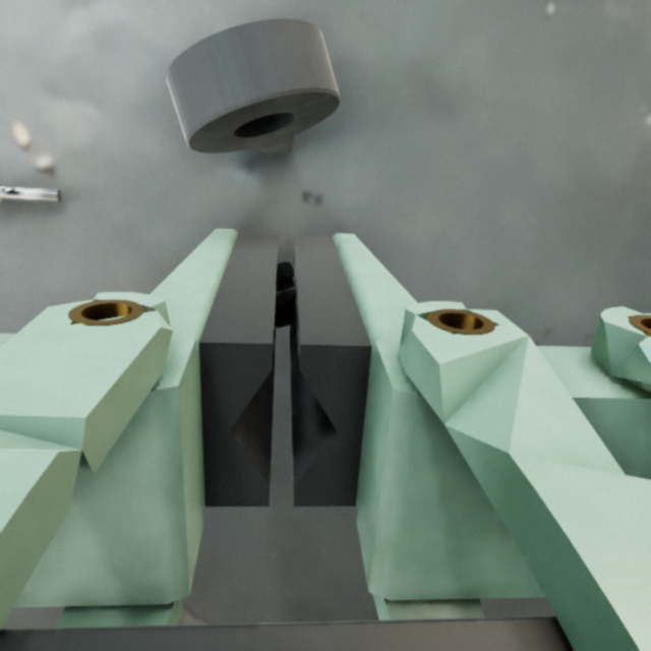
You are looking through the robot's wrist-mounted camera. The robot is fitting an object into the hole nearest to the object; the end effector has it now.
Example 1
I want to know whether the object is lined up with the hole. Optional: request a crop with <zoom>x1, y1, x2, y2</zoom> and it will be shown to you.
<zoom>60, 0, 430, 370</zoom>
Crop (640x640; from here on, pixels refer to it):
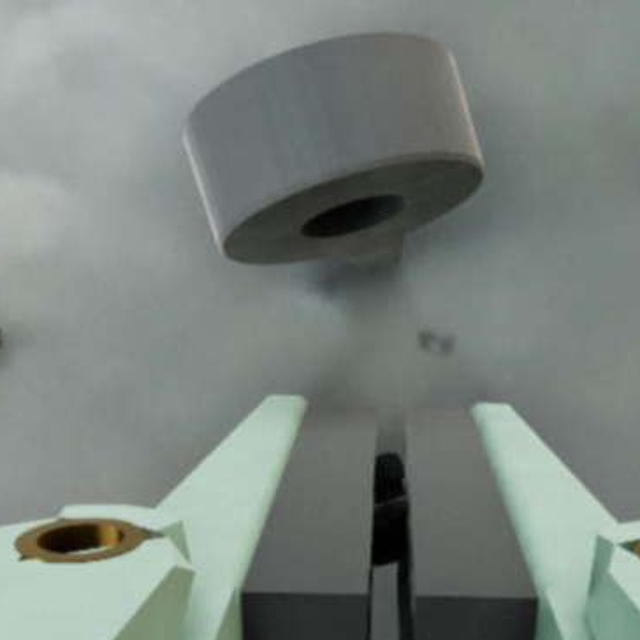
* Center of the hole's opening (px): (354, 217)
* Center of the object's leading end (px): (375, 456)
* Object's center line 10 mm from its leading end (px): (403, 544)
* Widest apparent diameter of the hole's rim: 111 px
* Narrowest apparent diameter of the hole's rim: 30 px
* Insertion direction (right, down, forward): [-0.28, -0.95, -0.12]
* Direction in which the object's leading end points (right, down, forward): [-0.30, -0.95, -0.09]
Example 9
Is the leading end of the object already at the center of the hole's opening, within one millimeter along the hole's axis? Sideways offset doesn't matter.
No
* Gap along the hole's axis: 25 mm
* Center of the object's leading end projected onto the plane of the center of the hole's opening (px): (304, 226)
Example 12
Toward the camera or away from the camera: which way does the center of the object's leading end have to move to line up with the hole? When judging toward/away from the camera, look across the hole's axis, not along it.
Away
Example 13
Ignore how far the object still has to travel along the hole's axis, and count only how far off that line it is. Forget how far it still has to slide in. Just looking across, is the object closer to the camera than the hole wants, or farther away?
closer
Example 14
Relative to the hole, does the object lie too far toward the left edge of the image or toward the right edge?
It lies too far toward the left edge.
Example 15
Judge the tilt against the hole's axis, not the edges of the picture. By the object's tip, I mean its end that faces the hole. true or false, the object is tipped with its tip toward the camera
false
